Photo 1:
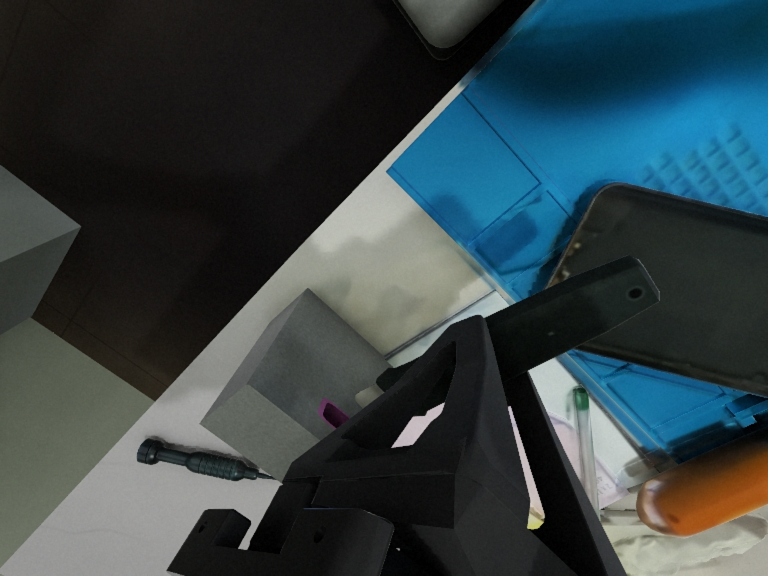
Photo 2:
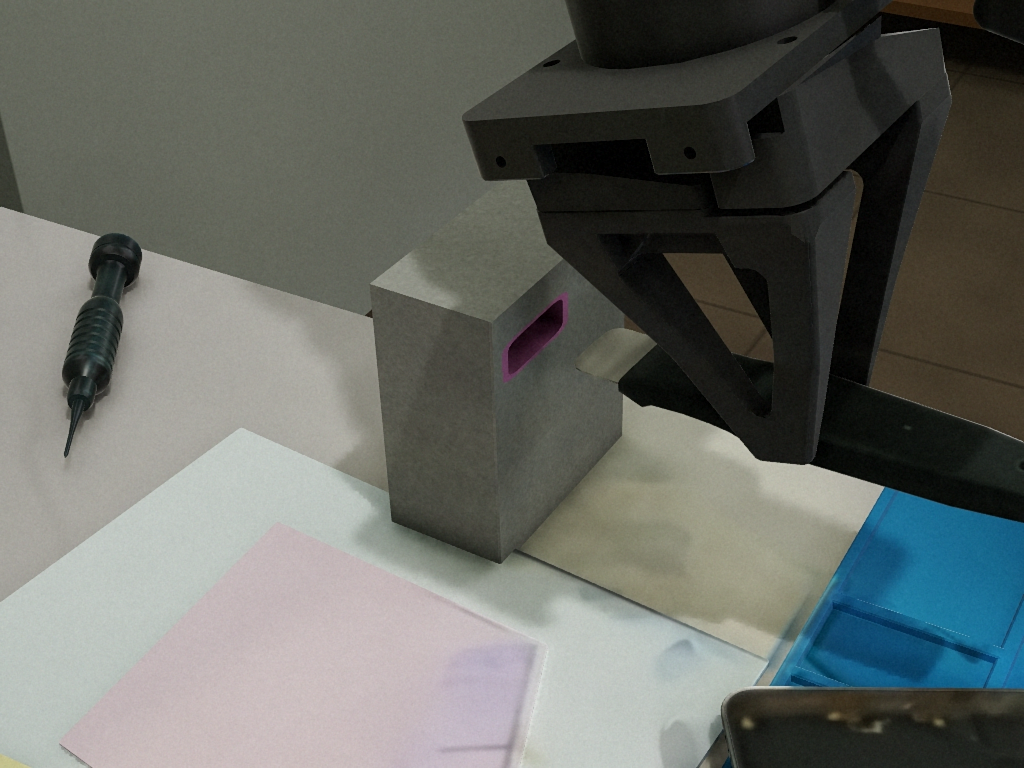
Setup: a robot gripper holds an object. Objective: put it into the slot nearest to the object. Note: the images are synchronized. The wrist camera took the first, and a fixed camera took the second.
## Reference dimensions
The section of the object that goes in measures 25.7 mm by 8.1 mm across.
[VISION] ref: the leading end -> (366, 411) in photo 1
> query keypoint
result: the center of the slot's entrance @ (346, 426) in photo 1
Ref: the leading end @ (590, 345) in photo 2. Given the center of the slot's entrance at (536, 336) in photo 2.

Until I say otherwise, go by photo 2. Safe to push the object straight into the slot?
Not yet. Swing the object's rear end 6° farther from the camera, pivoting on its leading end. Move the object 2.0 mm down in the image. Then slide it straight in.
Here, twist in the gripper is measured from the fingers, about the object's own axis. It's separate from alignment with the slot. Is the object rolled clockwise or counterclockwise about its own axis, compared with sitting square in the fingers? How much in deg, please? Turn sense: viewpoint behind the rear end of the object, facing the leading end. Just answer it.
1° counterclockwise
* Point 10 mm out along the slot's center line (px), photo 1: (361, 416)
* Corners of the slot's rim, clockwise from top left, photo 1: (327, 400), (369, 434), (365, 452), (321, 416)
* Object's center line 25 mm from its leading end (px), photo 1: (410, 390)
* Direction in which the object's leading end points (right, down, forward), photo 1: [-0.75, 0.48, 0.44]
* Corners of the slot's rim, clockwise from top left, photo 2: (507, 346), (562, 295), (562, 327), (508, 378)
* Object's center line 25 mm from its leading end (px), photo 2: (674, 372)
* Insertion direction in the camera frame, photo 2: [-0.85, -0.29, 0.44]
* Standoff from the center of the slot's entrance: 15.3 mm
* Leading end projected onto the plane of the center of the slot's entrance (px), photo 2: (539, 329)
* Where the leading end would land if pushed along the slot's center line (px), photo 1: (343, 426)
